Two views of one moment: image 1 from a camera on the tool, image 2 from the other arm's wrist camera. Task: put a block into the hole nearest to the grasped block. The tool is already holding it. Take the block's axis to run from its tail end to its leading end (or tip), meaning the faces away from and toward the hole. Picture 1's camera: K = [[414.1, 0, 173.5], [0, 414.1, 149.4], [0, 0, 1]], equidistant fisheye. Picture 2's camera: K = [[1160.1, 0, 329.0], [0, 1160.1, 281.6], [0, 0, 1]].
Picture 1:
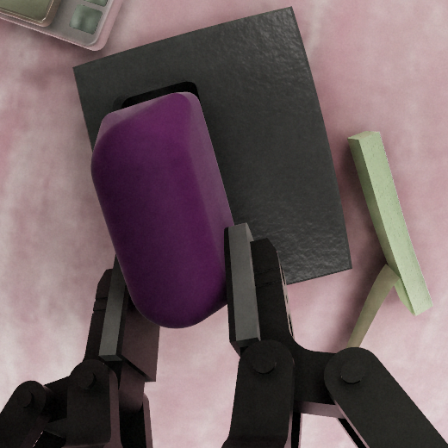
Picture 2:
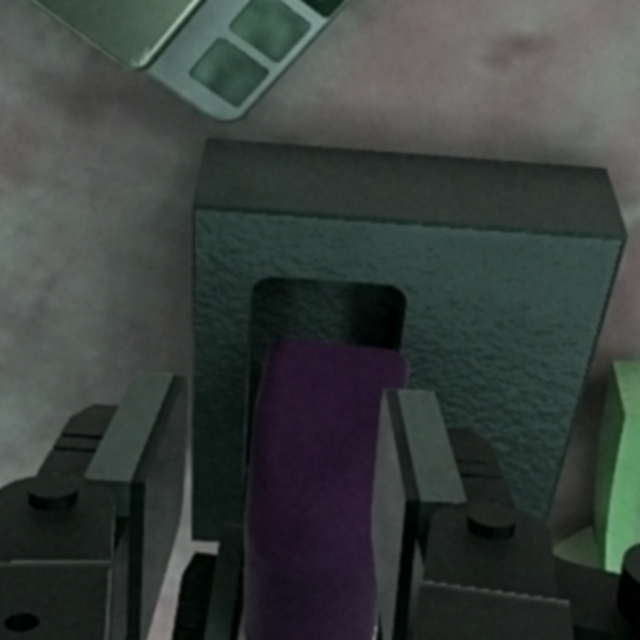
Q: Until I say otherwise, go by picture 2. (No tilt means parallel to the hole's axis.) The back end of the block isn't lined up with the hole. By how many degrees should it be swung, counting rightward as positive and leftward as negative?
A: +5°
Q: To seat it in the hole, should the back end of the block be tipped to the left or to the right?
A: right
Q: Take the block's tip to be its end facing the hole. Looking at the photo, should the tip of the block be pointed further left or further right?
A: It should be pointed further left.
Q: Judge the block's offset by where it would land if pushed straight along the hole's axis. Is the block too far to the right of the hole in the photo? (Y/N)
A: Y
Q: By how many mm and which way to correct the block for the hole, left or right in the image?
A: 3.0 mm left
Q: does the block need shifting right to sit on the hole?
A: no
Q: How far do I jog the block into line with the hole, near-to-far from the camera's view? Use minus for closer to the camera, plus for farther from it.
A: -4.9 mm
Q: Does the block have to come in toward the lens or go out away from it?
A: in
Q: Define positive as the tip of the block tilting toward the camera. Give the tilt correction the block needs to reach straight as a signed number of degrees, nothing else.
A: -4
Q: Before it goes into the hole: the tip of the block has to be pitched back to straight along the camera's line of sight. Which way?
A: Away from the lens
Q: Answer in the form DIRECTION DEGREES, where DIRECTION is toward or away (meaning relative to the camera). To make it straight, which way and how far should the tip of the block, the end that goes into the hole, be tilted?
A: away 4
